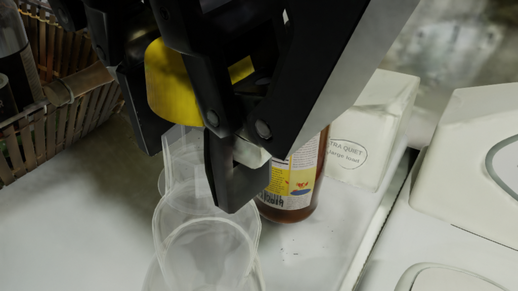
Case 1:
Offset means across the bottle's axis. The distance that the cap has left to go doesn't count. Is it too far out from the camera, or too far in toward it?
Too far out from the camera, 4 mm.
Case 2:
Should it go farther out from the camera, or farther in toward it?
Farther in toward the camera, 4 mm.
